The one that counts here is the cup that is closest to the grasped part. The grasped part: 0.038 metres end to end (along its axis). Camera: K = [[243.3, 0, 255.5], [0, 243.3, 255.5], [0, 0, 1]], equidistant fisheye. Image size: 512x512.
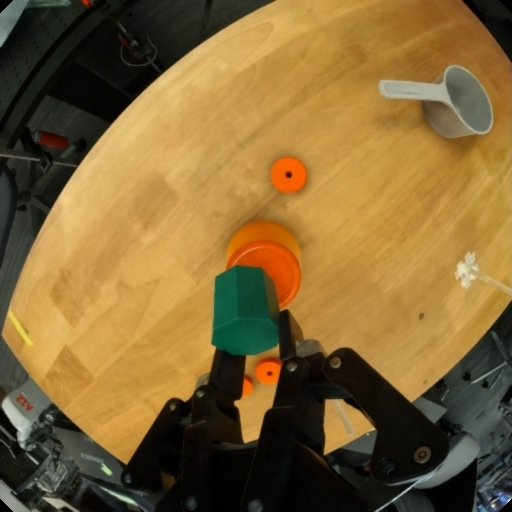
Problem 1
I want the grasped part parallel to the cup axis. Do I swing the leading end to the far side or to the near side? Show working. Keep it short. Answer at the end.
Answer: If it were straight, the grasped part would be seen about 19° from end-on
It's seen about 47° from end-on
Its rear end leans 47 - 19 = 28° to the far side, so its leading end points to the near side
So: far side

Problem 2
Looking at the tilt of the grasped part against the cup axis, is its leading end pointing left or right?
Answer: left

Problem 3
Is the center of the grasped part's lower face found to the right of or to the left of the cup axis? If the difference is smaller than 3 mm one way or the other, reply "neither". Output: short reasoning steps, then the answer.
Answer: Leading end at (243, 287), cup at (263, 280)
Gap along the axis ≈ 22.9 mm
Pushed straight on, it lands at (246, 277)
Its miss has a component of 17.2 px left
Scale that way ≈ 1.38 px/mm
Offset = 17.2 / 1.38 = 12.5 mm
So: left

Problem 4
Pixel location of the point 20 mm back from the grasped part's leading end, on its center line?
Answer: (245, 312)

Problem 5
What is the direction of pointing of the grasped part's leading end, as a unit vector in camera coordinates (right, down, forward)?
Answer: [-0.09, -0.63, 0.77]

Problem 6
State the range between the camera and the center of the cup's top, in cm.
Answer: 17.6 cm

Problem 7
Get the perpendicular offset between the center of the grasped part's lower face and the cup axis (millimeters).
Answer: 12.5
